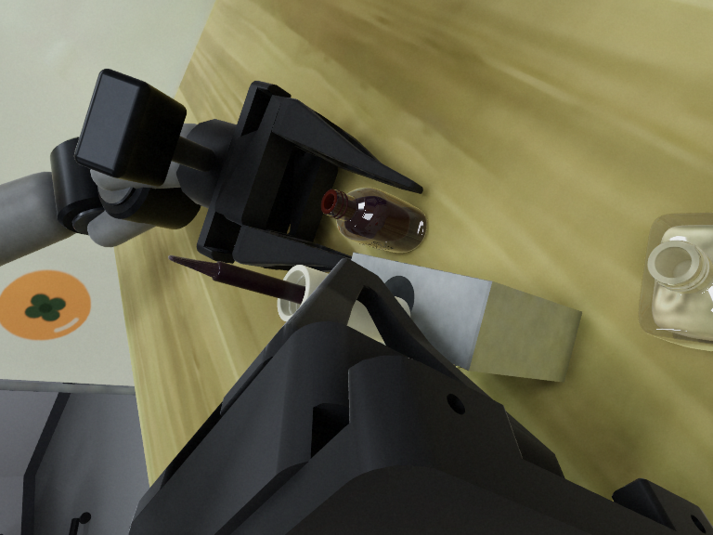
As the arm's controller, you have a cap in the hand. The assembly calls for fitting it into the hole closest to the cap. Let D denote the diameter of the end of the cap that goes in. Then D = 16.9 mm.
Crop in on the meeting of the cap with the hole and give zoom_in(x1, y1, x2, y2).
zoom_in(180, 200, 440, 460)
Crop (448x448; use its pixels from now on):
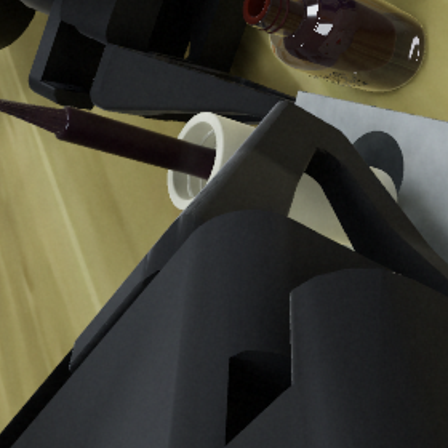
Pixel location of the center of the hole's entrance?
[371, 173]
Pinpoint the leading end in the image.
[369, 208]
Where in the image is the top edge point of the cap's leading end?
[379, 169]
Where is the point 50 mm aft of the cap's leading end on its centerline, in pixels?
[144, 146]
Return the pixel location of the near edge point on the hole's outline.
[402, 179]
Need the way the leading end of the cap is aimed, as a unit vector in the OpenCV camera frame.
[0.77, 0.26, 0.58]
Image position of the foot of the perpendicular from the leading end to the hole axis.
[365, 172]
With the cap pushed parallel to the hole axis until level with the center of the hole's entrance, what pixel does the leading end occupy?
[374, 209]
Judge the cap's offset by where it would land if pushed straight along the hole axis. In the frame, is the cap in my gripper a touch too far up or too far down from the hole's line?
down
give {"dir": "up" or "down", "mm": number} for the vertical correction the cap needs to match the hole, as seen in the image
{"dir": "up", "mm": 6.9}
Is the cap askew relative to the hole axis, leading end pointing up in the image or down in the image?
down
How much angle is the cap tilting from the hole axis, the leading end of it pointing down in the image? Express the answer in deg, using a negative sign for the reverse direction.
2.9
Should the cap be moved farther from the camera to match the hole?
Yes
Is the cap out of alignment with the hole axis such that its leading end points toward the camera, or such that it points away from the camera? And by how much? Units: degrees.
toward, 3.6 degrees
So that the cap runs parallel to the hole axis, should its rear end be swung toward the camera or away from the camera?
toward
